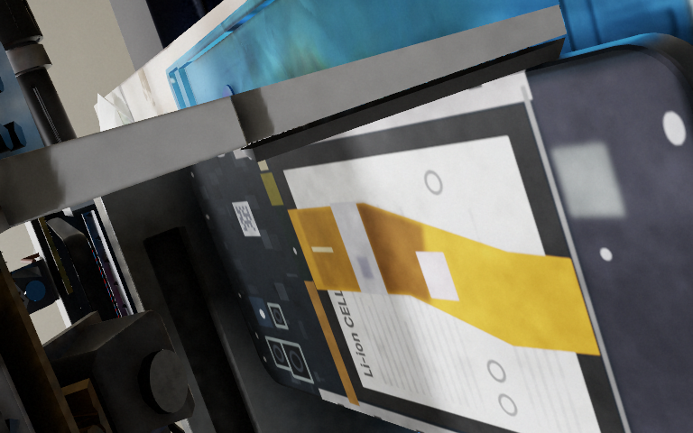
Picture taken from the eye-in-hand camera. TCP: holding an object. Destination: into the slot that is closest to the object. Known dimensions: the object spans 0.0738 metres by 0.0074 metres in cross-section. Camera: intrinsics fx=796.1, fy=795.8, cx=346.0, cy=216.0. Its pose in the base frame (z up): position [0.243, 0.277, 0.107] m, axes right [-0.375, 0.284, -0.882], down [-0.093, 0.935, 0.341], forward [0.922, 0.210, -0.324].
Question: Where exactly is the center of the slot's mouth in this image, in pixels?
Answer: x=208, y=351
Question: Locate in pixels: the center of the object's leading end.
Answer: x=235, y=266
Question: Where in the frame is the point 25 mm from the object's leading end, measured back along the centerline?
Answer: x=272, y=269
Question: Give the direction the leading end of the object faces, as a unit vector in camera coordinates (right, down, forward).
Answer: [-0.53, 0.02, 0.85]
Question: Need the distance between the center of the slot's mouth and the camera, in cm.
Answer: 25.5 cm
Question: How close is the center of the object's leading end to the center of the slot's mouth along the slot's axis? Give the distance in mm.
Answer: 11.2 mm
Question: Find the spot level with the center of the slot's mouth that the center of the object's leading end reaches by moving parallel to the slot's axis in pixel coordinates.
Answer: x=227, y=262
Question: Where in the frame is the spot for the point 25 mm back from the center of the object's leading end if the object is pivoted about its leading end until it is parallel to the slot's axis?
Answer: x=256, y=275
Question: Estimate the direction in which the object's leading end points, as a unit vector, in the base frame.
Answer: [0.98, 0.05, 0.20]
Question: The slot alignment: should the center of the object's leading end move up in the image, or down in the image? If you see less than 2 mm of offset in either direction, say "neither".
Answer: Down
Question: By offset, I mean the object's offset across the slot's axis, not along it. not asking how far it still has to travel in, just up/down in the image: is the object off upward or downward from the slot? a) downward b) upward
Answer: b
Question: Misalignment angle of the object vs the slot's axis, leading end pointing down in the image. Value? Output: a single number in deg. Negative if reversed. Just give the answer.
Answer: +3
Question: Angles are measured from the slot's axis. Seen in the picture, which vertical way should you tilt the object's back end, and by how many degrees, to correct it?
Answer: Down, 3°
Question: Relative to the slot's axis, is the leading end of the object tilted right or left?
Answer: Left
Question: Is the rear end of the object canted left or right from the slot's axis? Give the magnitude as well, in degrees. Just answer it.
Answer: 11° right
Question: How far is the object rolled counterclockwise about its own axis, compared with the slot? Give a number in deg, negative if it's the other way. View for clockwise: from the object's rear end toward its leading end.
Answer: +1
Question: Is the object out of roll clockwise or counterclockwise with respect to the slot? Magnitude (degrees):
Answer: 1° counterclockwise
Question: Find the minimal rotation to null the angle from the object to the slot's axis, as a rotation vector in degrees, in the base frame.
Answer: [-1, 12, 0]
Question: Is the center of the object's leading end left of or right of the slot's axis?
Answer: Right
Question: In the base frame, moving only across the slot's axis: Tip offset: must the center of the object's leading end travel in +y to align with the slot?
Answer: Yes
